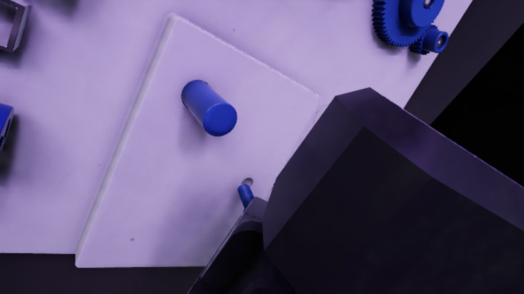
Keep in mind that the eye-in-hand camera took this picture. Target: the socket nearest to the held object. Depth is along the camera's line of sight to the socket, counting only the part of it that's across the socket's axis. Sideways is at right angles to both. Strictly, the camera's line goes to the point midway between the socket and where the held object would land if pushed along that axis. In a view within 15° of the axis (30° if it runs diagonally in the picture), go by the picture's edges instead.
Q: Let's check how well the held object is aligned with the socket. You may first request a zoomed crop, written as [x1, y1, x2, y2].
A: [170, 140, 270, 240]
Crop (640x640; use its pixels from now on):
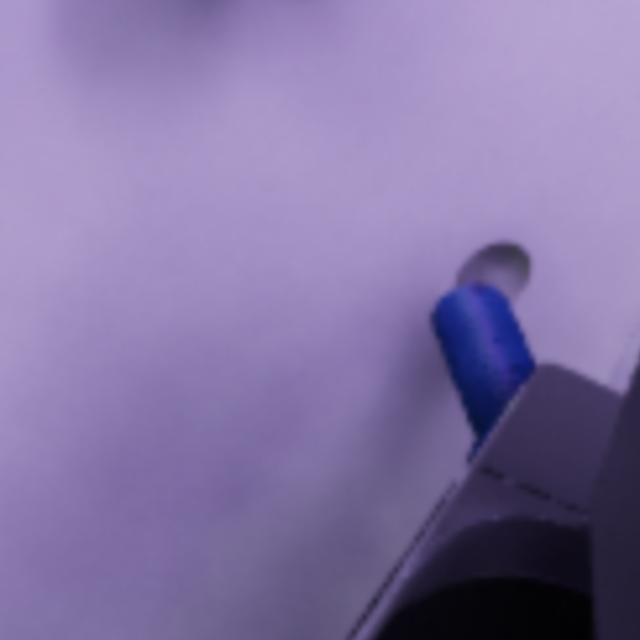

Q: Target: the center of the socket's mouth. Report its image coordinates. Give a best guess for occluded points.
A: (493, 279)

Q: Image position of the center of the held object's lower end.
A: (469, 311)

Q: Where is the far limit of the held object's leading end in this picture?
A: (487, 334)

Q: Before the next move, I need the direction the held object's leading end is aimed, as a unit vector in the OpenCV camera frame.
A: [-0.34, -0.54, 0.77]

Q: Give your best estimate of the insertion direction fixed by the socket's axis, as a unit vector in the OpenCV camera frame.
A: [-0.47, -0.44, 0.76]

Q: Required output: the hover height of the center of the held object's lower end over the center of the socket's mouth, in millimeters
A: 7.0 mm

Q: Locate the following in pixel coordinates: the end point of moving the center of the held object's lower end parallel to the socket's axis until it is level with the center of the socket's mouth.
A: (441, 275)

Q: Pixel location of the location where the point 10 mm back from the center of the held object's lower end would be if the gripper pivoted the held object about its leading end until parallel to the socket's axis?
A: (512, 368)

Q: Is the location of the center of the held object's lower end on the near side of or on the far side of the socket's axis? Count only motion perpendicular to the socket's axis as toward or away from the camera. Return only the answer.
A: near side

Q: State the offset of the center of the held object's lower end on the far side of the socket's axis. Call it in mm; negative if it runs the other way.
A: -5.2

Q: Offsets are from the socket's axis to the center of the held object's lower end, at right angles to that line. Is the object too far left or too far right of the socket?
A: left

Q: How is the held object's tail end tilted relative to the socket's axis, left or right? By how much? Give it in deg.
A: left, 9°

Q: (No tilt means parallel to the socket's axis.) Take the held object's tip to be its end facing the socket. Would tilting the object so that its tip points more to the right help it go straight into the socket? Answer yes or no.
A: no

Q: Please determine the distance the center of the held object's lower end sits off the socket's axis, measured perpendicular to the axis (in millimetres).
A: 6.6 mm
